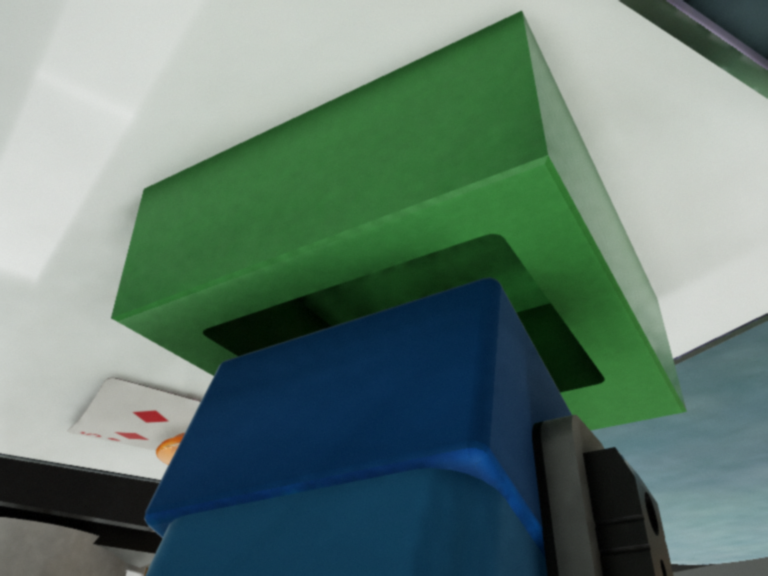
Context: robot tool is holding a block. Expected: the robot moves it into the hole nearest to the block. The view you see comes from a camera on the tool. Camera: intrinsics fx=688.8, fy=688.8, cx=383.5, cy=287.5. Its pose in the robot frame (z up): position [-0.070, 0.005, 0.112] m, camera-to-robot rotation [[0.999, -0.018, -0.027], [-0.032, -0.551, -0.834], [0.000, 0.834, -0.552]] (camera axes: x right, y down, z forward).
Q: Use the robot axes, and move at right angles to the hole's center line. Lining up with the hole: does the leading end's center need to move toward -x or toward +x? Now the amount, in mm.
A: -x, 0.2 mm
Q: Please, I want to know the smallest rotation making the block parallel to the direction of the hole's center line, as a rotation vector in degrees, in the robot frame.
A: [18, 10, 0]
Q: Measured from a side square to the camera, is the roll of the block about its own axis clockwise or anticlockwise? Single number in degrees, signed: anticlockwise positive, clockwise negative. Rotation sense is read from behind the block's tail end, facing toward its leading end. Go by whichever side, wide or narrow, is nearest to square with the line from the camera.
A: +34
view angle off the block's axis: 50 degrees
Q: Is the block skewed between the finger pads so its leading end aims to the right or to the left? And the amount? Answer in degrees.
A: 0 degrees
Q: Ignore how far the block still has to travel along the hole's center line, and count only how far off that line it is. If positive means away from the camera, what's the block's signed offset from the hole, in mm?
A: +1.9 mm
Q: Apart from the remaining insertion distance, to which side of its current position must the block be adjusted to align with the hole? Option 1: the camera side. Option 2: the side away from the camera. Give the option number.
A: 1
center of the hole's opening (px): (416, 358)
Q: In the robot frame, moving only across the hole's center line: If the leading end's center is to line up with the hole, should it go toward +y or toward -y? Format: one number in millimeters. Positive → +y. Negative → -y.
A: +1.9
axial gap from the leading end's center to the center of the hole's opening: 14.7 mm
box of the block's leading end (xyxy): [218, 270, 614, 528]
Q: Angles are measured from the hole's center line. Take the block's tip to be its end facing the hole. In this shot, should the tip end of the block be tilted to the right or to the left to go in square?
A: It should be tilted to the left.
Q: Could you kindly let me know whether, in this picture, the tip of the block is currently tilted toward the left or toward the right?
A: The tip is tilted toward the right.
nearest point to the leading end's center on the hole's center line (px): (417, 420)
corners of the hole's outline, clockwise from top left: (197, 331), (498, 230), (607, 382), (366, 435)
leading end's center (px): (418, 424)
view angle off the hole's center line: 62 degrees
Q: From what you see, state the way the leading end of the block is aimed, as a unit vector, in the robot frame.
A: [0.16, -0.30, -0.94]
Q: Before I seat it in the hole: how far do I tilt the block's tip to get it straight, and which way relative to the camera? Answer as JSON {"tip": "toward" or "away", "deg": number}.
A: {"tip": "toward", "deg": 18}
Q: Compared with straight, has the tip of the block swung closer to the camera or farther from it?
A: farther
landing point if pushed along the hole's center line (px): (417, 362)
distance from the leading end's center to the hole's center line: 1.9 mm
